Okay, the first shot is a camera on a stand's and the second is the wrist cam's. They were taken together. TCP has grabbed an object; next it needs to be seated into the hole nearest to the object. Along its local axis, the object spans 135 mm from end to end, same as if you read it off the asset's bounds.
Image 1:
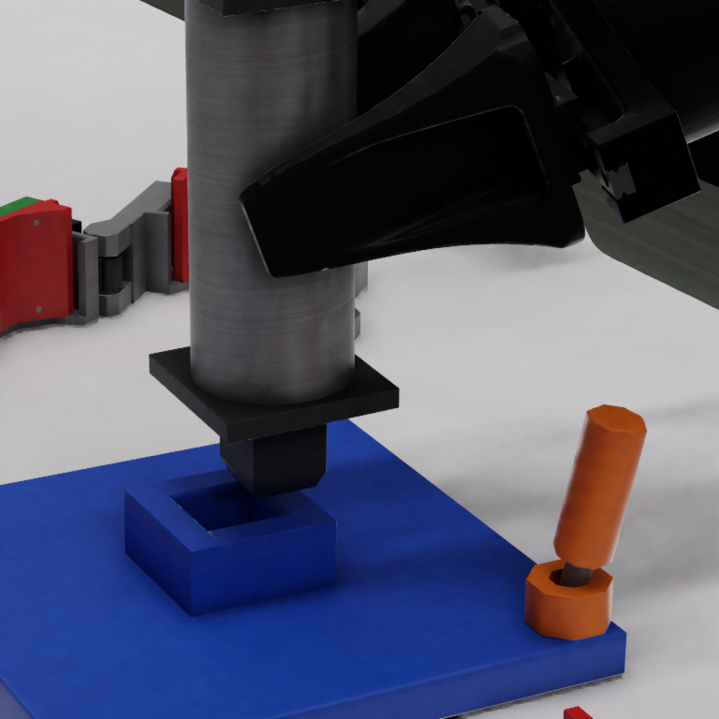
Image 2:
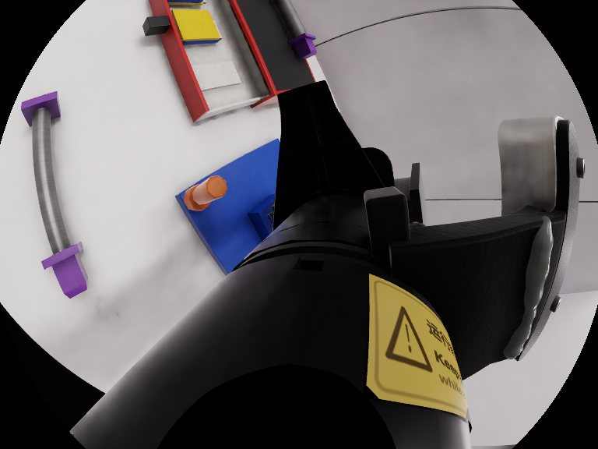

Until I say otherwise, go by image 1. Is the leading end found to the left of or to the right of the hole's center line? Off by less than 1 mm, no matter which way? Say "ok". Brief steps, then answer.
Leading end at (273, 480), hole at (229, 504)
Gap along the axis ≈ 7.6 mm
Pushed straight in, it lands at (272, 508)
Its miss has a component of 43.3 px right
Scale that way ≈ 4.0 px/mm
Offset = 43.3 / 4.0 = 10.8 mm
=> right

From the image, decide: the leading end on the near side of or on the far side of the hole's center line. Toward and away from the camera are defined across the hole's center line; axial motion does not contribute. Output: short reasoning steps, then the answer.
Image 1: leading end at (273, 480), hole at (229, 504)
Image 2: leading end at (276, 217), hole at (278, 218)
Let g be the gap along the axis, d the offset away from image 1's camera, and s the offset to the right in image 1
s ≈ 10.8 mm
In image 1 it looks 5.9 mm out along the axis: 0.91 g + 0.42 d = 5.9
In image 2 it looks -1.3 mm across the axis (down is positive): 1.0 d + 0.09 s = -1.3
Solving: g = 7.5 mm, d = -2.3 mm
=> near side

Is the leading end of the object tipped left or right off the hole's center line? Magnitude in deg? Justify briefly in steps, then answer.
Leading end at (273, 480)
50 mm back along its center line: (272, 295)
If it were straight, that would be at (275, 292)
The difference has a component of 2.9 px left
At about 4.13 px/mm, that's 2.9 / 4.13 = 0.7 mm
Its rear end leans asin(0.7 / 50) = 1° that way, so its leading end points right
=> 1 degree right

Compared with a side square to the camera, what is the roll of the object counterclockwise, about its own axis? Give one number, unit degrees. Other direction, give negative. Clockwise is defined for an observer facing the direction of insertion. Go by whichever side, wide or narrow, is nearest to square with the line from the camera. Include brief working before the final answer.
Across its leading end, its midline runs from (241, 487) to (304, 473)
Square to the camera, that would run from (238, 480) to (307, 480)
So it's rolled about 26° counterclockwise
=> 26

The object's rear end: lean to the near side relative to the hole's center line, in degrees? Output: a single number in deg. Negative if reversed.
2

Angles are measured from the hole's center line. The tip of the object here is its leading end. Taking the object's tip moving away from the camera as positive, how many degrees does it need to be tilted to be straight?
-2°

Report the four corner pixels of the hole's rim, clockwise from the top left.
(169, 495), (249, 479), (290, 513), (208, 530)

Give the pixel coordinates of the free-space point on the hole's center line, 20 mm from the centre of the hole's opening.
(229, 431)

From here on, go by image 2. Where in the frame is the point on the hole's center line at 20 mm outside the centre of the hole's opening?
(293, 217)

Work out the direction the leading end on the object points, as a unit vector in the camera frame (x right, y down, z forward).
[-0.79, 0.04, 0.61]

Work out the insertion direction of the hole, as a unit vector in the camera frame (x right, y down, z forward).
[-0.79, 0.01, 0.62]

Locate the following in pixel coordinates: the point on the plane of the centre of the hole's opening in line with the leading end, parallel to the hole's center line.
(271, 217)
